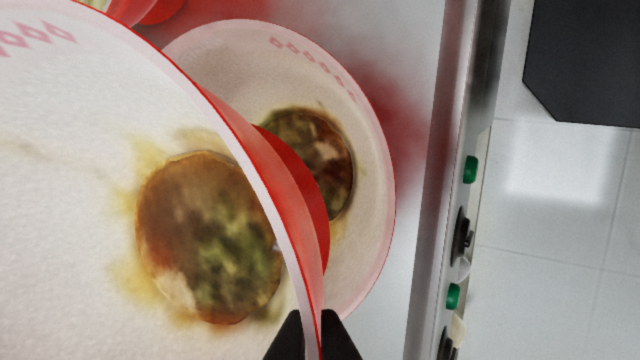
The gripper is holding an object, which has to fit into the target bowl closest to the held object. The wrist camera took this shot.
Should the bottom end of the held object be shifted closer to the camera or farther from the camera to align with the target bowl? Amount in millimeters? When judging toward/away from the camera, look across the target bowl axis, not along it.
8 mm farther
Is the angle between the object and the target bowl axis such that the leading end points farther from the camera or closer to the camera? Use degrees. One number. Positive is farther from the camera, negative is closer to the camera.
1
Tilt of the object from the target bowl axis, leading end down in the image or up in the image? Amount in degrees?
1 degree up
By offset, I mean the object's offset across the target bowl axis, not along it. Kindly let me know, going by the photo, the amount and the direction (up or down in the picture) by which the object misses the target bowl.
Down, 17 mm
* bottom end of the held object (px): (231, 226)
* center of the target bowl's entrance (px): (235, 190)
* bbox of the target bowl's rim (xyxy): [119, 26, 387, 339]
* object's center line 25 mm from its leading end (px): (199, 241)
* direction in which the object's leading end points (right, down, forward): [0.39, -0.18, 0.90]
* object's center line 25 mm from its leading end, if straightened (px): (198, 240)
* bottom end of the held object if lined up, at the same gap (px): (207, 199)
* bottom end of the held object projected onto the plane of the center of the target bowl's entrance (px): (257, 214)
